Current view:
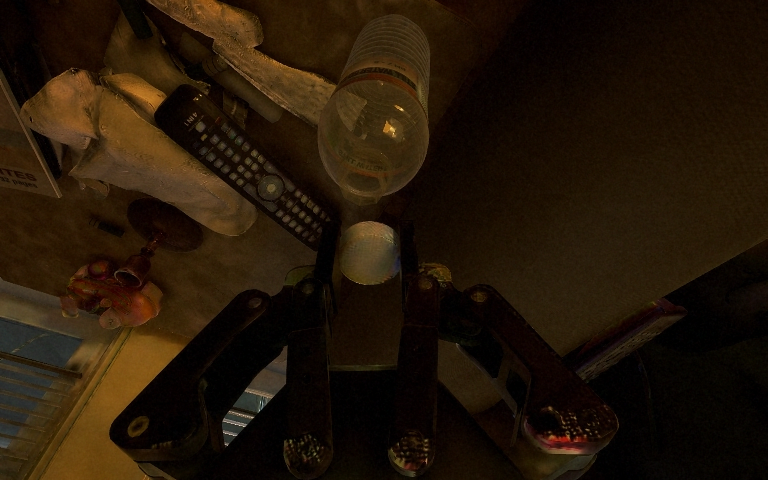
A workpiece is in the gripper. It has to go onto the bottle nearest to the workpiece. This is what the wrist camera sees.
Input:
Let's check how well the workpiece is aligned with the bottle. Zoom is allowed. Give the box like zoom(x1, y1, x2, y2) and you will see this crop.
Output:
zoom(310, 140, 460, 290)
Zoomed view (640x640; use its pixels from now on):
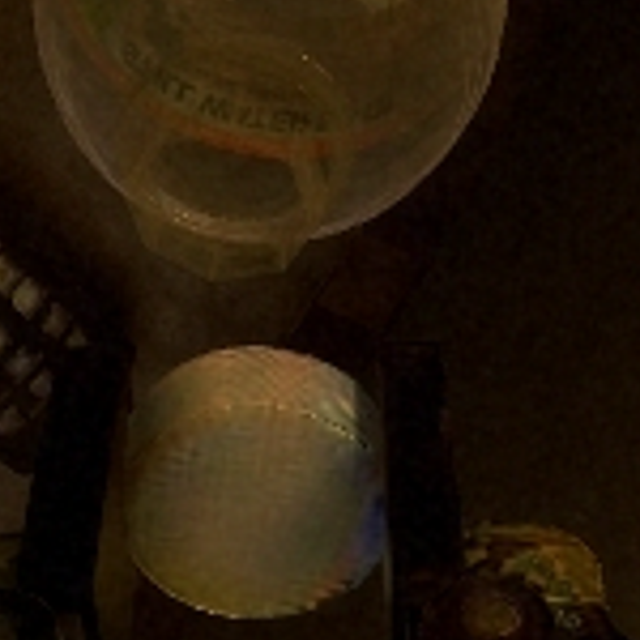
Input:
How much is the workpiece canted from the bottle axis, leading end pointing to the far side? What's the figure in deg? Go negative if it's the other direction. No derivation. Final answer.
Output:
9
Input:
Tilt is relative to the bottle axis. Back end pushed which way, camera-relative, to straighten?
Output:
Away from the camera.
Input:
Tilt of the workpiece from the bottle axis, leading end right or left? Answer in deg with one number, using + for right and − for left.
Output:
-5
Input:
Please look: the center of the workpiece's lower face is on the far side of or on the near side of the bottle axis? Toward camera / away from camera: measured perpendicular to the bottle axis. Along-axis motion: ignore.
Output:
far side
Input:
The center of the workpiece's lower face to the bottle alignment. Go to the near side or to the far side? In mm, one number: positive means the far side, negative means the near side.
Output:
-5.6
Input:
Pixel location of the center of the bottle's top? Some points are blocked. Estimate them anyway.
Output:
[221, 205]
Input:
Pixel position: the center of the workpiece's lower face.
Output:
[257, 458]
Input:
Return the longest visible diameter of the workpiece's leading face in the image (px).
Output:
272
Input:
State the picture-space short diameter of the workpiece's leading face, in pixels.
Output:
215
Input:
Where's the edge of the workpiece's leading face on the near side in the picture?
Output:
[280, 346]
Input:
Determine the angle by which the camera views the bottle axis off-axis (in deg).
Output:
38
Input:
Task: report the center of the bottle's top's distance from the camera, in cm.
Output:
20.6 cm
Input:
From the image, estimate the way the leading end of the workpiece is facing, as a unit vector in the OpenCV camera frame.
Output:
[-0.01, -0.59, 0.81]
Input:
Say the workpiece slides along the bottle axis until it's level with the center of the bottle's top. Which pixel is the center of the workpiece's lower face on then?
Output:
[292, 257]
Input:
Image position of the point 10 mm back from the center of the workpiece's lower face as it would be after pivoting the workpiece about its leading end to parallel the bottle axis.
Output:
[245, 528]
